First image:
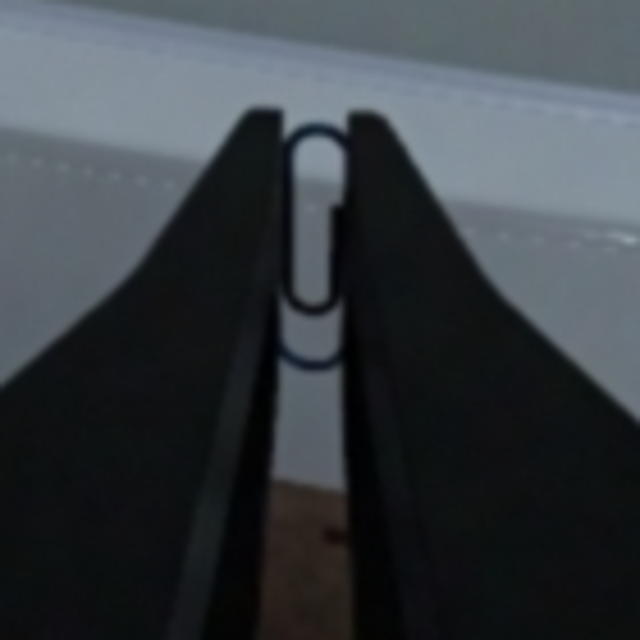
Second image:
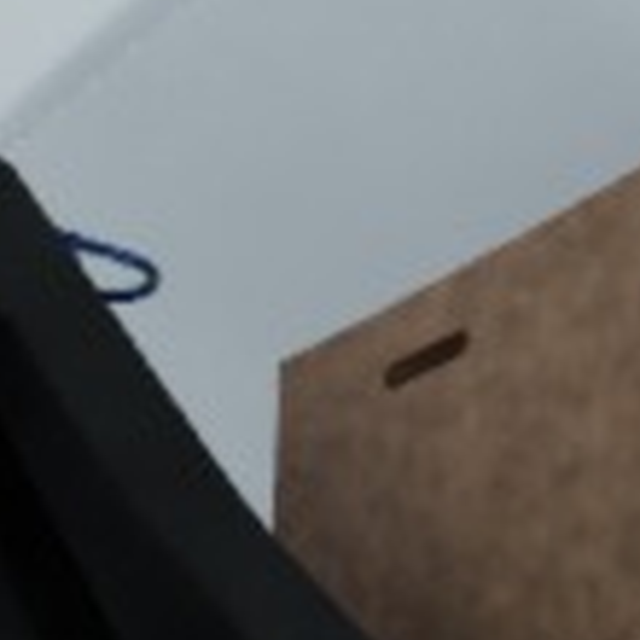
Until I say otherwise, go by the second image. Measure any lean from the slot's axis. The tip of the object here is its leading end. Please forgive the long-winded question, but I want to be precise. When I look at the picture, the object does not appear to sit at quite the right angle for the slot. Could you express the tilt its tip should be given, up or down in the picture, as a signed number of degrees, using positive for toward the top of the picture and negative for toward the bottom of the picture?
-8°
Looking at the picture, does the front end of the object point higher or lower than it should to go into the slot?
higher
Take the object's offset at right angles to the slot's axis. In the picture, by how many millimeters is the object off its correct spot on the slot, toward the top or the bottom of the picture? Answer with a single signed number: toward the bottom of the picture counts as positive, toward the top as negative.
+4.6 mm
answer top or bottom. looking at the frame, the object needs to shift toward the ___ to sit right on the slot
top
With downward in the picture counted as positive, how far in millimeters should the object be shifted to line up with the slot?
-4.6 mm
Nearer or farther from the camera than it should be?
farther
